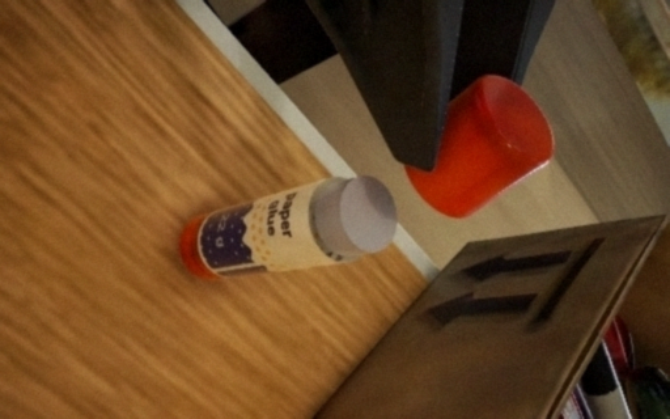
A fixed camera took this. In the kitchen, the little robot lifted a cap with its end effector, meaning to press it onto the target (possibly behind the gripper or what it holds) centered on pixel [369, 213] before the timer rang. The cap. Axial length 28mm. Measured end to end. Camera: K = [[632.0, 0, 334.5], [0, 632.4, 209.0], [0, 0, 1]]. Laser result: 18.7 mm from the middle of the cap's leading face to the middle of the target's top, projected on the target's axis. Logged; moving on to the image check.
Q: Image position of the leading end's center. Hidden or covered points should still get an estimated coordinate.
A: [441, 174]
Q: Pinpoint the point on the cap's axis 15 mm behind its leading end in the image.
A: [480, 144]
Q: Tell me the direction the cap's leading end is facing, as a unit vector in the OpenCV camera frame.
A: [-0.55, 0.47, 0.69]
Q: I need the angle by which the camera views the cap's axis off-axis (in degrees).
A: 56
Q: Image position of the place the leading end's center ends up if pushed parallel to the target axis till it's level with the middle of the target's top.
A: [392, 187]
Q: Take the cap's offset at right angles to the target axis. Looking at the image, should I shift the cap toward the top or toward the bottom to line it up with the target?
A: Shift it toward the bottom of the image.
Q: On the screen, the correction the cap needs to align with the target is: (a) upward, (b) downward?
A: (b) downward
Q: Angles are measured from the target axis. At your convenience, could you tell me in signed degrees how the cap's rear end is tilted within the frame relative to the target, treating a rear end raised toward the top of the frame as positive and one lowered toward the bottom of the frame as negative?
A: +19°
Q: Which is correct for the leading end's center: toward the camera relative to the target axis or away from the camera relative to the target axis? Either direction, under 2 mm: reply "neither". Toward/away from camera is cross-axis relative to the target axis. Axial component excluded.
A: Away
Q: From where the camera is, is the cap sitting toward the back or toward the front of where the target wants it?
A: back
